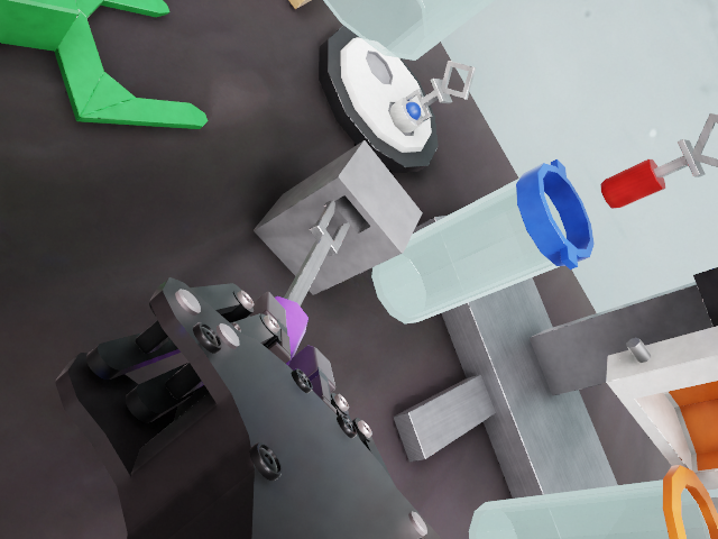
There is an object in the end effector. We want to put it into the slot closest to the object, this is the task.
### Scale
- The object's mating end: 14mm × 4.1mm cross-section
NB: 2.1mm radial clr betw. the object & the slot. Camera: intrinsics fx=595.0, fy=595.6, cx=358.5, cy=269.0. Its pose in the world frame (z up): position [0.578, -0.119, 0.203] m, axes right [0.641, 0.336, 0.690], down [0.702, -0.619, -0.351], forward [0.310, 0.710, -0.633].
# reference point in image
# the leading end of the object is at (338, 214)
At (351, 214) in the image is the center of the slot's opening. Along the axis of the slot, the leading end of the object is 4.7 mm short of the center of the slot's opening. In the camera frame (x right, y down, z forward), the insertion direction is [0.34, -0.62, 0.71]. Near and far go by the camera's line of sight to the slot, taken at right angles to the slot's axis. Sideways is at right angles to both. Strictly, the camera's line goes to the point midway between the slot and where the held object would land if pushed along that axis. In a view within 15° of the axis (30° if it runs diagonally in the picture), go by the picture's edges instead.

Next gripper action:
Tilt the object's rear end 3° left and 8° away from the camera, pivoting on its leading end. Roll it 8° counterclockwise, as seen from its rear end. Move the object 4.9 mm right. Then guide it straight in.
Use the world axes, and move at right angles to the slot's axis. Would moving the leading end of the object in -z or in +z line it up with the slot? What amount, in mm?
+z, 1.5 mm
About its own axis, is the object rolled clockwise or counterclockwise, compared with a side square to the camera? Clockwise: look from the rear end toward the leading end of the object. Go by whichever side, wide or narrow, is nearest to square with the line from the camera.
Clockwise
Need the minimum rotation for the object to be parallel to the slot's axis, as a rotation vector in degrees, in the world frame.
[8, 0, 0]
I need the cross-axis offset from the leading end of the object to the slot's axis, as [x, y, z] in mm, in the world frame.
[4.7, 0.0, 1.5]
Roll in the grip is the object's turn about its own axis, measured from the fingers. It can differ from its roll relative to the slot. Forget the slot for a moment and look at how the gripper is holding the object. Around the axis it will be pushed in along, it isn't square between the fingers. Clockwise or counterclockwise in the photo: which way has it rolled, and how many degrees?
clockwise, 6 degrees
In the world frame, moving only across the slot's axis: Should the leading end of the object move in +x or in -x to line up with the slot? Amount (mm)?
+x, 4.7 mm
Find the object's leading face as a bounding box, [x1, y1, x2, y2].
[325, 199, 350, 228]
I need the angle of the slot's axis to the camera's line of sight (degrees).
41°
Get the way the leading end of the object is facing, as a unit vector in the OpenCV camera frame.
[0.23, -0.56, 0.79]
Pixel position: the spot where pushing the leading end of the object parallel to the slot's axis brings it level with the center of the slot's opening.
(342, 208)
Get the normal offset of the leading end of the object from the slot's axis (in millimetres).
4.9 mm
